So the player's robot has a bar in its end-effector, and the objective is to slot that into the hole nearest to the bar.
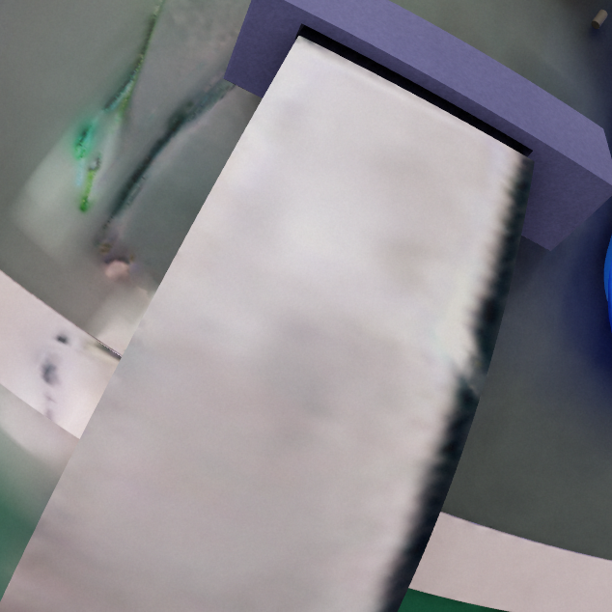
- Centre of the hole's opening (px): (418, 94)
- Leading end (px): (419, 103)
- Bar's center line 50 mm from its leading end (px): (364, 259)
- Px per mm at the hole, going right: 3.4
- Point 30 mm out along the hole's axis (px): (404, 157)
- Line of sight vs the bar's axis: 50.7 deg
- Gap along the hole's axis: 4.1 mm
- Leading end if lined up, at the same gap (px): (417, 102)
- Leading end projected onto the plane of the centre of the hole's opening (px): (421, 96)
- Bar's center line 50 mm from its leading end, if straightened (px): (392, 228)
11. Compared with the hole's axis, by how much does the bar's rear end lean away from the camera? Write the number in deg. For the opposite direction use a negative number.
18.0
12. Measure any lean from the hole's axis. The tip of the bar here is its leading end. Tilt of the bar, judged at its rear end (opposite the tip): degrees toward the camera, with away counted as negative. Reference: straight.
-18.0°
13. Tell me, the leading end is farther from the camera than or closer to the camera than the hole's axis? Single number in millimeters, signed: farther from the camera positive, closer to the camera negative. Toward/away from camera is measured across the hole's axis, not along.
0.3
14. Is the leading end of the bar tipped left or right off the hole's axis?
Right
